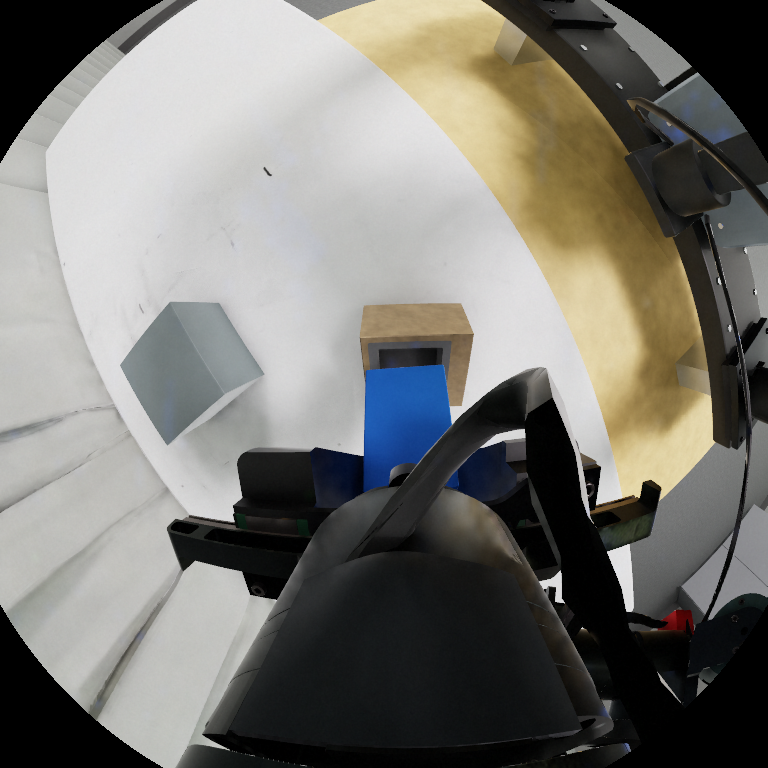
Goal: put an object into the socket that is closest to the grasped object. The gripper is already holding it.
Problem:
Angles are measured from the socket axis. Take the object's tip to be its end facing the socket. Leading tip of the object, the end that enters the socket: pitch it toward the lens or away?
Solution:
Away

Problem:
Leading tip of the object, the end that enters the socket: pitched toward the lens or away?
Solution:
Toward the lens

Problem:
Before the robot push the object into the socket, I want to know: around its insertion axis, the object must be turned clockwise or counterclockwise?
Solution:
Clockwise

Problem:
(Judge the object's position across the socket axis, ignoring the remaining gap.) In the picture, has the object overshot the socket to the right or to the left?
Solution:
It has overshot to the left.

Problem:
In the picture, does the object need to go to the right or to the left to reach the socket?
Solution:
It needs to go to the right.

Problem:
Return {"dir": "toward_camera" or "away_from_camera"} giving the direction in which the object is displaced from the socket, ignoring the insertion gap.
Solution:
{"dir": "toward_camera"}

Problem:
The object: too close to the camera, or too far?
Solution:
Too close

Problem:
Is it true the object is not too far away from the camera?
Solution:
Yes
